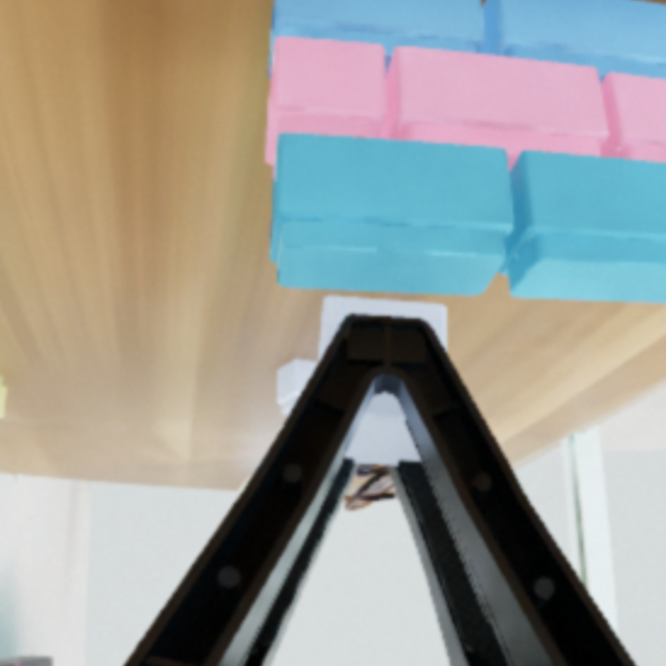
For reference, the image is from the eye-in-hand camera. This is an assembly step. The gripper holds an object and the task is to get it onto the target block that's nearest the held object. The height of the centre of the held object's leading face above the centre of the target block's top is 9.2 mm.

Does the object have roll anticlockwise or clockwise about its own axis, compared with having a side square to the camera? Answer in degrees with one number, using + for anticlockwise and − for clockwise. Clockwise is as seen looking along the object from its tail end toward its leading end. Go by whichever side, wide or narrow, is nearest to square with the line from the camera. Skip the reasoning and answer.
-4
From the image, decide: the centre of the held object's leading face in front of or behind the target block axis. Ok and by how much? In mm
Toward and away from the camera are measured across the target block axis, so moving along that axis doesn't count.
behind, 4 mm
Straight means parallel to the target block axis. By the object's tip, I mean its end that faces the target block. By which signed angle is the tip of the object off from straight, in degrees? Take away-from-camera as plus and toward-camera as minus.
+14°
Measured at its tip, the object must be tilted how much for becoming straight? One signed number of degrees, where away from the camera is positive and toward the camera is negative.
-14°
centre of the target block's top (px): (388, 273)
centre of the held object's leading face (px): (380, 332)
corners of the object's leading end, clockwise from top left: (323, 293), (447, 303), (430, 367), (319, 359)
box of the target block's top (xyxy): [275, 245, 509, 296]
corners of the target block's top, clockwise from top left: (280, 245), (509, 256), (482, 296), (275, 288)
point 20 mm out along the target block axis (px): (391, 386)
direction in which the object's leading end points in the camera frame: [0.03, -0.76, 0.64]
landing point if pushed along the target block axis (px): (379, 283)
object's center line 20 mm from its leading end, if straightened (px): (382, 448)
